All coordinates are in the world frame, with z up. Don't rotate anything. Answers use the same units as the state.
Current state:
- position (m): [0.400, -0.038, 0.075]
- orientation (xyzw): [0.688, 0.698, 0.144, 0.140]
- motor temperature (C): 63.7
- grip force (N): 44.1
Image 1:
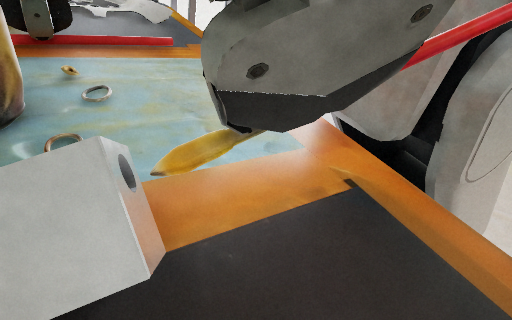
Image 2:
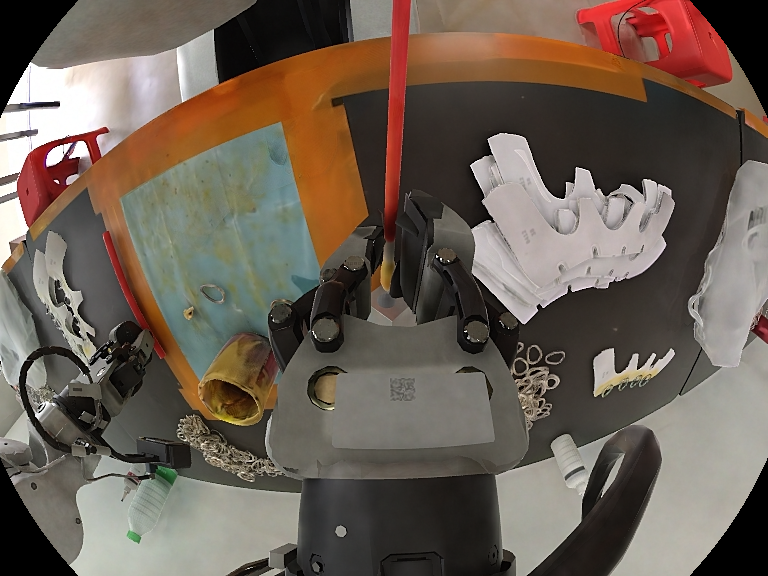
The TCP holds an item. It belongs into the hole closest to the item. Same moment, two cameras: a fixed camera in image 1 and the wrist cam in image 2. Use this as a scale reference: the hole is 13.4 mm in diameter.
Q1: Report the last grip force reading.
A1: 44.1 N
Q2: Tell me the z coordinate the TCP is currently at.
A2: 0.075
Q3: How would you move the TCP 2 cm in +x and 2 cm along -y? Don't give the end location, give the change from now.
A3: [0.020, -0.020, 0.000]
